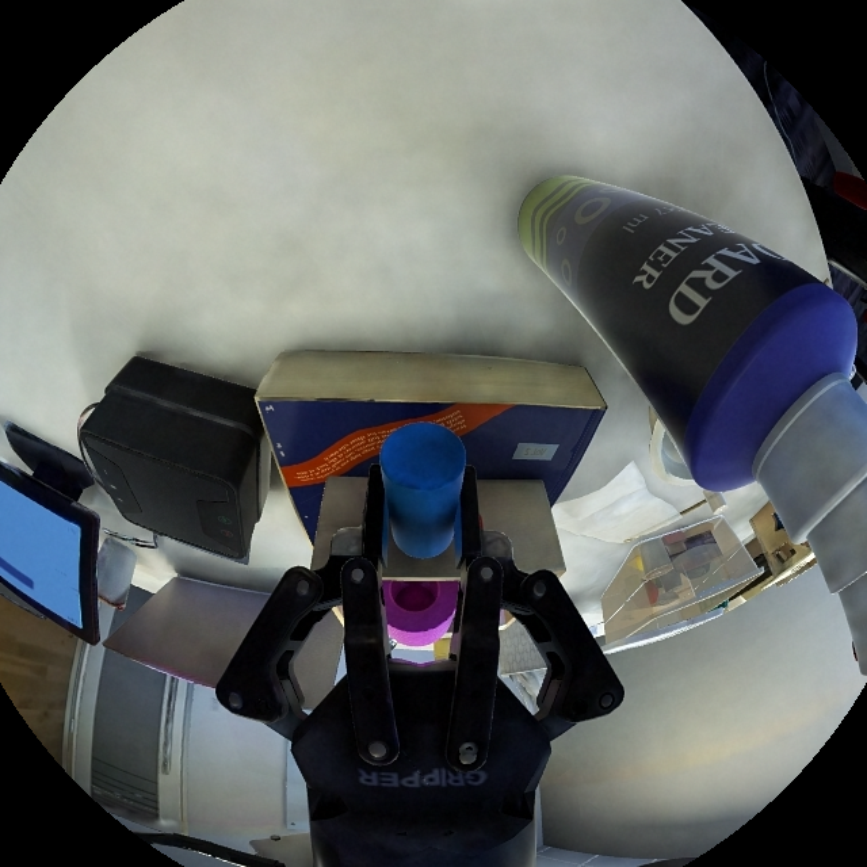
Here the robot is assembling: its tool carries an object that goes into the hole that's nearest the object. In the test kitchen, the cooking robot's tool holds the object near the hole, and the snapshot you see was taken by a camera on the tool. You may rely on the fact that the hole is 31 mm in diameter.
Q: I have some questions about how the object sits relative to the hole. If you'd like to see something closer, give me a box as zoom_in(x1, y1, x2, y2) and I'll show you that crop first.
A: zoom_in(280, 400, 520, 640)
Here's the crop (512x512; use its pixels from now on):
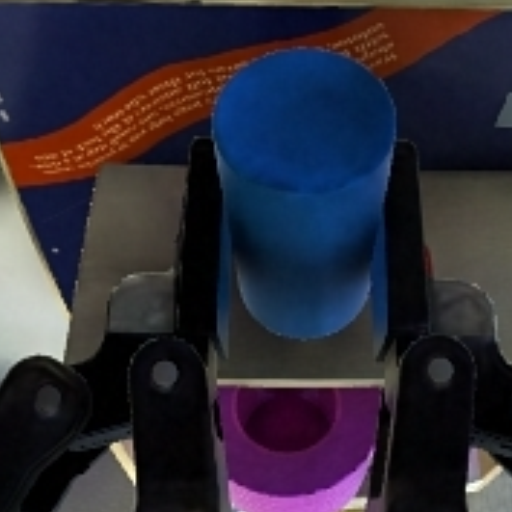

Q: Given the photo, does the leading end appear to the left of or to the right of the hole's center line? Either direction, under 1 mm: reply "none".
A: Right

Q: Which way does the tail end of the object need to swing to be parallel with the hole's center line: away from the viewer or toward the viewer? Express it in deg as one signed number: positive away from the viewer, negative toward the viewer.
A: +3

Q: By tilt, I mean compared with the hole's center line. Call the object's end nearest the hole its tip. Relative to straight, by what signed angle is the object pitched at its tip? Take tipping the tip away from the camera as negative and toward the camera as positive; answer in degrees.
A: -3°

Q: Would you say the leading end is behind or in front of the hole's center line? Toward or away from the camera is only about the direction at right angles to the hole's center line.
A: Behind

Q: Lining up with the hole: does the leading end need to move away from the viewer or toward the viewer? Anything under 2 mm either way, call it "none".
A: Toward
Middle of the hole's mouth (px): (286, 404)
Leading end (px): (304, 279)
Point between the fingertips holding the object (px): (302, 156)
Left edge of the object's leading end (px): (238, 280)
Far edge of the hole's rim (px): (285, 359)
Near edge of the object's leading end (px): (306, 340)
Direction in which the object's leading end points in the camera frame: [-0.02, 0.66, 0.75]
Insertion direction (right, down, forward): [-0.03, 0.70, 0.71]
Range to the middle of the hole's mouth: 23.2 cm

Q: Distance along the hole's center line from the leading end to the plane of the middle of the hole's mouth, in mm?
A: Hard to tell at this size: roughly 67 to 91 mm. A closer look would settle it.
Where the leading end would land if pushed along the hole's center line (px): (303, 390)
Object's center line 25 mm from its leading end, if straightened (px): (305, 218)
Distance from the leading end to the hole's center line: 7 mm
